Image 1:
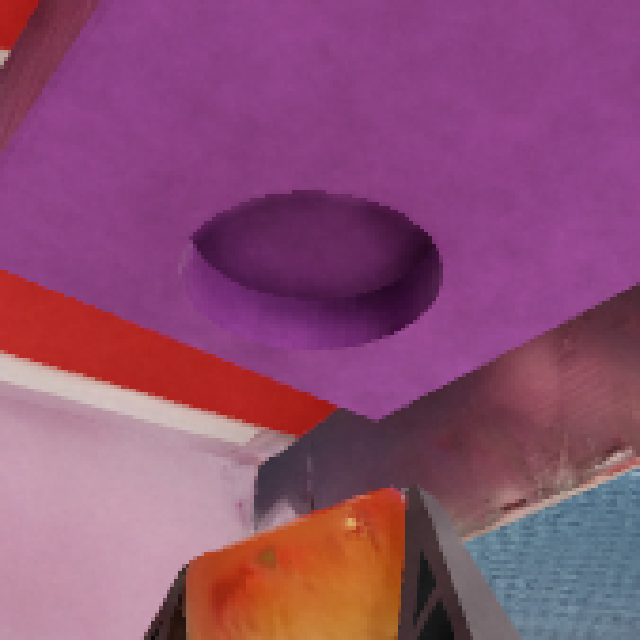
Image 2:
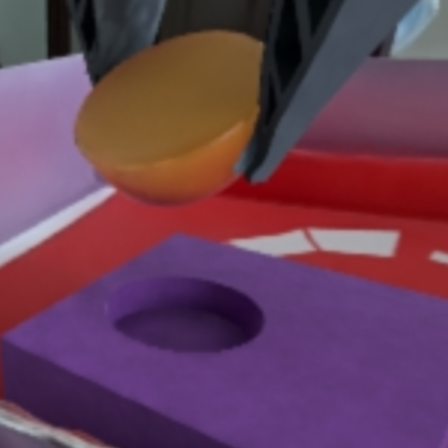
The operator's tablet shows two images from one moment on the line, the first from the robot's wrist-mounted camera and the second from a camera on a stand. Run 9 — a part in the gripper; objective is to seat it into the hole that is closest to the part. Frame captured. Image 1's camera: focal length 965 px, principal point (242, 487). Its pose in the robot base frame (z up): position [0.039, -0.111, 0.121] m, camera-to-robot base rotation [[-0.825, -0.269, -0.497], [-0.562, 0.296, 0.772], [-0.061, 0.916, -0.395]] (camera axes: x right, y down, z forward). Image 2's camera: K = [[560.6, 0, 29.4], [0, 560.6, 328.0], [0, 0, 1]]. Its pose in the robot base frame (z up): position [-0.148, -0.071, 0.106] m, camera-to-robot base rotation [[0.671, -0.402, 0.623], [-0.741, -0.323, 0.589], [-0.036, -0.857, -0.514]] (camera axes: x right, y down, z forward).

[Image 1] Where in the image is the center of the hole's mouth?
(309, 280)
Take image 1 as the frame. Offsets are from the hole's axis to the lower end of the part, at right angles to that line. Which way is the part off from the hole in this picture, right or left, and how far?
Left, 1 mm
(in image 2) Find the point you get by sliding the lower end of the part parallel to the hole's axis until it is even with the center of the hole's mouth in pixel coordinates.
(169, 307)
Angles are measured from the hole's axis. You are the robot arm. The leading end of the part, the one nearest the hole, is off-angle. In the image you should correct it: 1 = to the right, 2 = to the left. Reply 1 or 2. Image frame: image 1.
1
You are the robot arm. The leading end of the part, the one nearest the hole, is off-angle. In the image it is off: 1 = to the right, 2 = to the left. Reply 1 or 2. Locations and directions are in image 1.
2
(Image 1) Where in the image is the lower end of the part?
(290, 523)
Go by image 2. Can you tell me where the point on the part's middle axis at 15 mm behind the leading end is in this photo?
(168, 101)
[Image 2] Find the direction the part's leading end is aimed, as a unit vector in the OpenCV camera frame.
[0.43, 0.54, 0.73]
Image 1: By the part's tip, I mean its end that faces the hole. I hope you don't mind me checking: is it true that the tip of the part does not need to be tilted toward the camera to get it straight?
Yes
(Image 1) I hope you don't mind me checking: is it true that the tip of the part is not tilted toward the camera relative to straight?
No
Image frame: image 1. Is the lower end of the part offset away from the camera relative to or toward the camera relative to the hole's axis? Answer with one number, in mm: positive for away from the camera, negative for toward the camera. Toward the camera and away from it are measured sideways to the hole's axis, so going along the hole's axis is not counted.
3
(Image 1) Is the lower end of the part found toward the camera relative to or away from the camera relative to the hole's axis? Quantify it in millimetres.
away, 3 mm
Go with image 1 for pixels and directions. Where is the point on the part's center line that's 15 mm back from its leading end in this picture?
(327, 627)
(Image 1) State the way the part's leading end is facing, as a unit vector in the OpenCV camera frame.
[-0.34, -0.94, 0.03]
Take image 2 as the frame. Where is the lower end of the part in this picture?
(185, 158)
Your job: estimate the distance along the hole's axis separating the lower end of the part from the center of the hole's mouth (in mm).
37 mm
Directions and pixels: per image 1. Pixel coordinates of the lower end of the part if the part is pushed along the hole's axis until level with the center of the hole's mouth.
(300, 292)
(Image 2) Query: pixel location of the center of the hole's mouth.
(182, 310)
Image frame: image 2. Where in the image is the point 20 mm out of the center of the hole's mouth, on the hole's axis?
(191, 235)
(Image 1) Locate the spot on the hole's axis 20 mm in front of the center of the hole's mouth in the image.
(305, 399)
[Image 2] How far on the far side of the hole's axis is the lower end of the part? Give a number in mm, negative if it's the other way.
1
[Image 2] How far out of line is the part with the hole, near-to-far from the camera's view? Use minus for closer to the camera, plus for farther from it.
+1 mm
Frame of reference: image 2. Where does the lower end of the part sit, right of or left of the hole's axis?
left
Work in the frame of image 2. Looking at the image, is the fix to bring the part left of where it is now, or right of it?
The fix is to bring it right.
